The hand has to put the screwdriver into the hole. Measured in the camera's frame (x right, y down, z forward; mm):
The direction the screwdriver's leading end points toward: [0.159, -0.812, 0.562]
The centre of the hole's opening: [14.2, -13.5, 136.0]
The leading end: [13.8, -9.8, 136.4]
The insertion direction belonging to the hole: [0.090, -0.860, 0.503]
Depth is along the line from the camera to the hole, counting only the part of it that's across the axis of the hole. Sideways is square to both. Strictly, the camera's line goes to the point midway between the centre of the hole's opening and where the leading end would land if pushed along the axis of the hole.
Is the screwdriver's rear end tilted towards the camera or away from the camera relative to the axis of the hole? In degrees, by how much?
Towards, 5°

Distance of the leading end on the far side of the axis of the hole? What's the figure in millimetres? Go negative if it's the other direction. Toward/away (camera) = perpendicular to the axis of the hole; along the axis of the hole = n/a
2.2

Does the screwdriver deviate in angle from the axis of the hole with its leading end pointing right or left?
Right

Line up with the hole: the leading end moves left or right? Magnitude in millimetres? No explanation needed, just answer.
Right, 0.3 mm
